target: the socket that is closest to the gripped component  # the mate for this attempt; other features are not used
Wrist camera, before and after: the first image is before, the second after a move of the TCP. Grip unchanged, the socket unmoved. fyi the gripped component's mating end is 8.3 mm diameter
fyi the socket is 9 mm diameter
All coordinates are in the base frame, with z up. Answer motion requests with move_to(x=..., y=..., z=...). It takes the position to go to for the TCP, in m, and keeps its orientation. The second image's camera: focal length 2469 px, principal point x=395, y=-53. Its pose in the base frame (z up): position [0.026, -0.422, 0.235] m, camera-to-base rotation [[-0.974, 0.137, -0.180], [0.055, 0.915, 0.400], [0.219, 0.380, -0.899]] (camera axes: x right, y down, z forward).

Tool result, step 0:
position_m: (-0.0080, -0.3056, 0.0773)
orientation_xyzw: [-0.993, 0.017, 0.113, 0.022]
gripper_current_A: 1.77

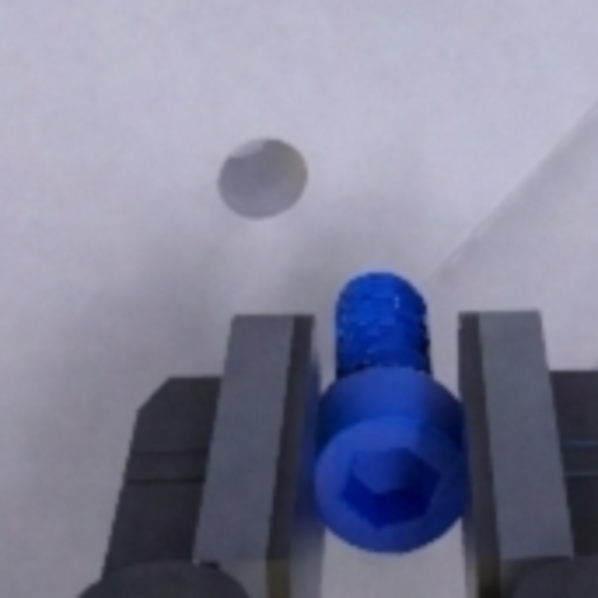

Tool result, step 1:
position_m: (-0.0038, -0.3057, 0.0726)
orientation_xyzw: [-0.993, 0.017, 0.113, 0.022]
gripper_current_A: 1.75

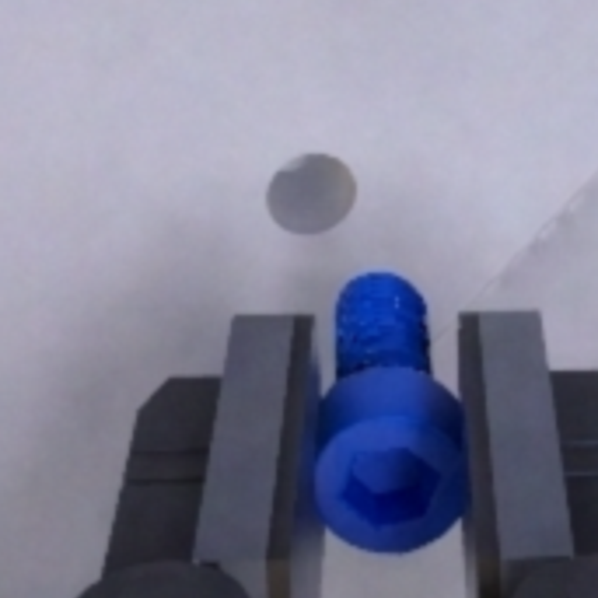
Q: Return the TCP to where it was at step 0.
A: move_to(x=-0.0080, y=-0.3056, z=0.0773)
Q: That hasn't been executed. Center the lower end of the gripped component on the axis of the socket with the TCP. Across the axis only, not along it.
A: move_to(x=-0.0026, y=-0.3032, z=0.0726)
